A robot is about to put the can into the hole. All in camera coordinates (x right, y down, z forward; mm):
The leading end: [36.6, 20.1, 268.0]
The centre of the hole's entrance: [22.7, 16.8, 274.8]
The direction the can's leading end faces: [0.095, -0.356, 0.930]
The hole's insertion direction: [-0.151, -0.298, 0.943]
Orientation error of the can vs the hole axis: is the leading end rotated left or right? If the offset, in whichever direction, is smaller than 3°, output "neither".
Right
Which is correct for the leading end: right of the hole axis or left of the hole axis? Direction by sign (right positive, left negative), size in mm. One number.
13
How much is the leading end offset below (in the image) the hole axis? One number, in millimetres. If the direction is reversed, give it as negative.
1
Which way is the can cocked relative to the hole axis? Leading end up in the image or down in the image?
Up
